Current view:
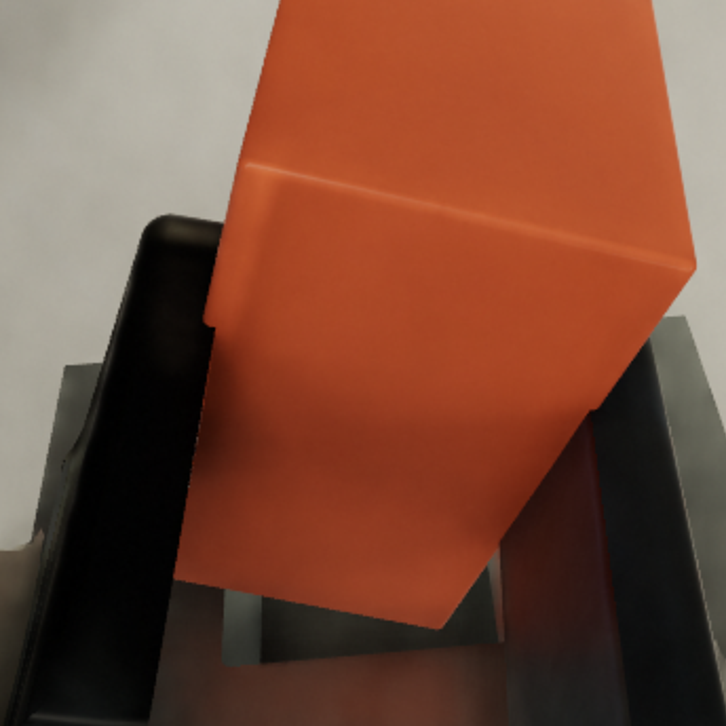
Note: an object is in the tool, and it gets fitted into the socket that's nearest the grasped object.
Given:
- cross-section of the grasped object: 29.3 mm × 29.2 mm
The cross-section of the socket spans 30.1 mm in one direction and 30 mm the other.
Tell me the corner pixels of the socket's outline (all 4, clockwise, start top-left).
(234, 396), (484, 375), (526, 640), (221, 667)
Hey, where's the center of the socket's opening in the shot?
(366, 506)
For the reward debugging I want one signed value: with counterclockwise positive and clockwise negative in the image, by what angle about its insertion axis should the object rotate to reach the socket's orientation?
9°
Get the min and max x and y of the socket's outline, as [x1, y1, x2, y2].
[221, 375, 526, 667]
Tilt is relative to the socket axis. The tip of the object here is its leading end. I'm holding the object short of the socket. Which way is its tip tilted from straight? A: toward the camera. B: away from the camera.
B
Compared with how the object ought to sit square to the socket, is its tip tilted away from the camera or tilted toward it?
Away from the camera
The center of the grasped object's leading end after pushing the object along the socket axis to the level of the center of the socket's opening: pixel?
(321, 495)
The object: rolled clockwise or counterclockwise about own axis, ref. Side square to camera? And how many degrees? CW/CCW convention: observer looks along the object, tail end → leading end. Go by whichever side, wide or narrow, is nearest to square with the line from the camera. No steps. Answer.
counterclockwise, 13°
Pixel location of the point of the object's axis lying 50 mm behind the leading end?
(445, 147)
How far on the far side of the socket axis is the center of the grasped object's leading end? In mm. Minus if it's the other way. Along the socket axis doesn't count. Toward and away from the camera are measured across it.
+2
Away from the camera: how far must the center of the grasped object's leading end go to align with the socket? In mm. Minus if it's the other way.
-2
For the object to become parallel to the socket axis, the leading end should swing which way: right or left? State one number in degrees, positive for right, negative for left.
+15
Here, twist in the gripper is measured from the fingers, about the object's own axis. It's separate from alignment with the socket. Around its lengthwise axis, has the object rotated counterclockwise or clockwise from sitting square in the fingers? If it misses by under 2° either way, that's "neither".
clockwise
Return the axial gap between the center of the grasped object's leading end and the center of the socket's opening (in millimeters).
7 mm
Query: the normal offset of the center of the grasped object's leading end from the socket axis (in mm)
5 mm
